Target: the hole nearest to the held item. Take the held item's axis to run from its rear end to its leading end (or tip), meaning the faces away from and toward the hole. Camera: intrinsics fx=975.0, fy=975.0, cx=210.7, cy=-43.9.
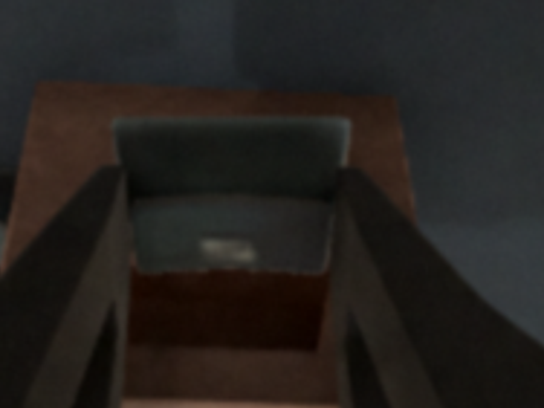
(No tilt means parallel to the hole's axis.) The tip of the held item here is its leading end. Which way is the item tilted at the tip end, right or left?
Right

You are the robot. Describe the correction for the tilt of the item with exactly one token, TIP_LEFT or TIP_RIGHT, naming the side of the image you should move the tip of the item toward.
TIP_LEFT

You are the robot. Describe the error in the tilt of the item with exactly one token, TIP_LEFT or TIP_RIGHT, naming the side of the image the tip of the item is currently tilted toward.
TIP_RIGHT

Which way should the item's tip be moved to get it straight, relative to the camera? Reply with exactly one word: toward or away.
away

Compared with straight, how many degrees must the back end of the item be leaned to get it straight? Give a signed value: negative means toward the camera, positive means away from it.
-3°
